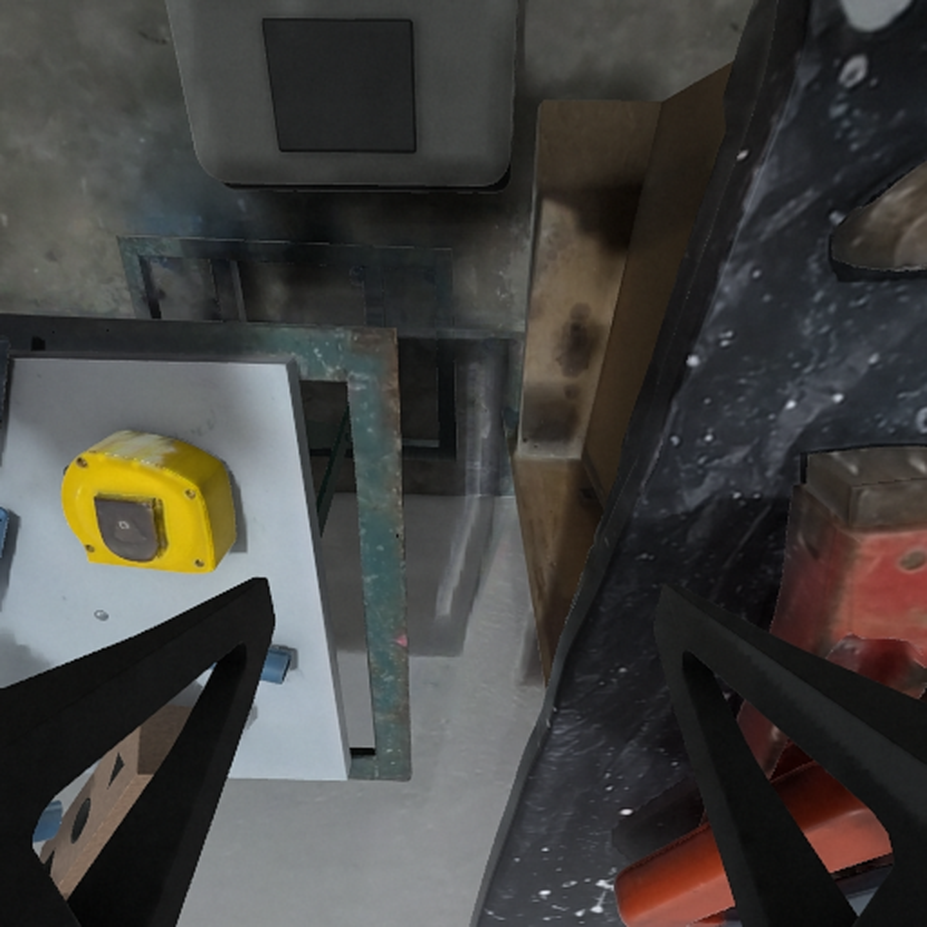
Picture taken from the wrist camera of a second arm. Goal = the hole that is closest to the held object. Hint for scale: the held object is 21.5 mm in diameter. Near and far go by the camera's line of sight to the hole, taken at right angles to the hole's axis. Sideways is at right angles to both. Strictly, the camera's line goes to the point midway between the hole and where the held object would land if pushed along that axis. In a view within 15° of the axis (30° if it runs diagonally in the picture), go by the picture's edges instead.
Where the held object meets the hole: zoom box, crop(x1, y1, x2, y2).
crop(0, 720, 190, 910)
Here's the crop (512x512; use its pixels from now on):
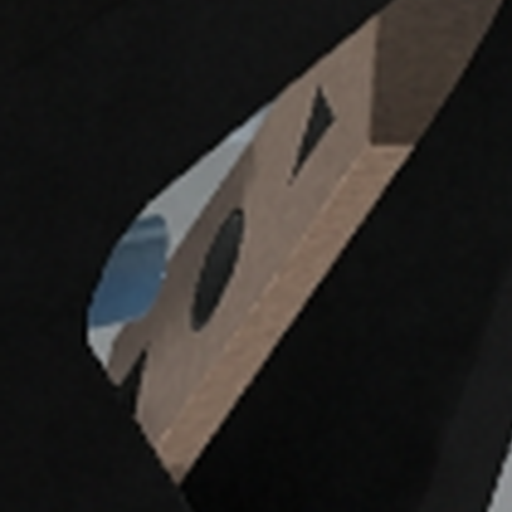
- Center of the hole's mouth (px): (218, 268)
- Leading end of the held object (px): (149, 265)
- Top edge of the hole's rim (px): (236, 214)
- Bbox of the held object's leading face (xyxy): [129, 213, 169, 318]
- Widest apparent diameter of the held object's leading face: 107 px
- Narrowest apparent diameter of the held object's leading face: 34 px
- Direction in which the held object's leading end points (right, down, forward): [0.59, 0.29, 0.75]
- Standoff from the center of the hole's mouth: 14.3 mm
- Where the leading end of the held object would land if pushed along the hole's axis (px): (215, 264)

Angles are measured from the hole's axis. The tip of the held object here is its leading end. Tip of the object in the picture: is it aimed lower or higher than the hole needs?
higher

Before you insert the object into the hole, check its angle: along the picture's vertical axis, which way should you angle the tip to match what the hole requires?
Down

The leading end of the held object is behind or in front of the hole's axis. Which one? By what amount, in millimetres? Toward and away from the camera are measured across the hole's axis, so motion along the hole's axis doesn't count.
Unclear from this view: somewhere between 4.0 mm in front and 13.0 mm behind. A closer look or another angle would help.
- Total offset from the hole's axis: 3.3 mm
